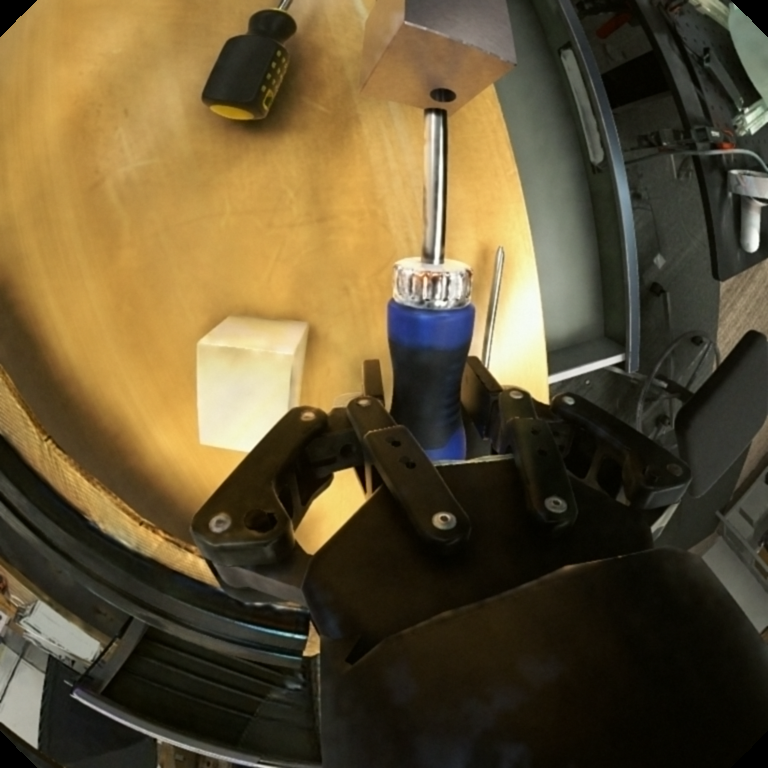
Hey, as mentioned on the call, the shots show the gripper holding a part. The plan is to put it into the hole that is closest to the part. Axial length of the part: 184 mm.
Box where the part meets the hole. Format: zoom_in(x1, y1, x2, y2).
zoom_in(380, 50, 510, 180)
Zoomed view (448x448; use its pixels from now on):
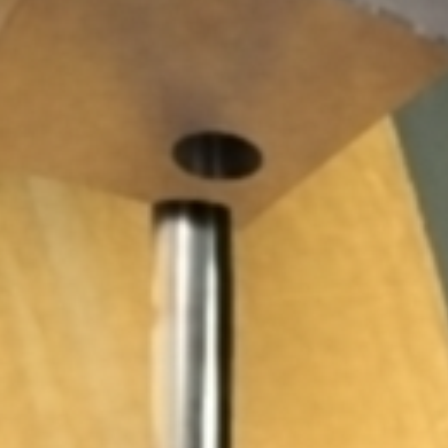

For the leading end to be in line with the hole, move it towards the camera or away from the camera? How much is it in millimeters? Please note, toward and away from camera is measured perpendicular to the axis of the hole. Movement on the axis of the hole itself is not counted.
towards, 1.9 mm

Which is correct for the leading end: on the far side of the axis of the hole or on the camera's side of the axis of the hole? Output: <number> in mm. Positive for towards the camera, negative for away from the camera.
-1.9

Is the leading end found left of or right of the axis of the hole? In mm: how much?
left, 2.6 mm

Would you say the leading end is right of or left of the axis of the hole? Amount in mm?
left, 2.6 mm
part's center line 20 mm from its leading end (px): (189, 391)
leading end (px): (191, 207)
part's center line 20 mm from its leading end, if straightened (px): (190, 373)
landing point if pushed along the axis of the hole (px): (191, 166)
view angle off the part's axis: 75 degrees
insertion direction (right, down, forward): [0.04, -0.98, -0.19]

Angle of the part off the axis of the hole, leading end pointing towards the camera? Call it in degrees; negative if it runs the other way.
19

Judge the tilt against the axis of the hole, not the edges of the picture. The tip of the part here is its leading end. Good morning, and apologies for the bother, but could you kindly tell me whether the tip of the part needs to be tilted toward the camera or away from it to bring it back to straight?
Away
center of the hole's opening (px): (217, 156)
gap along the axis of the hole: 5.6 mm
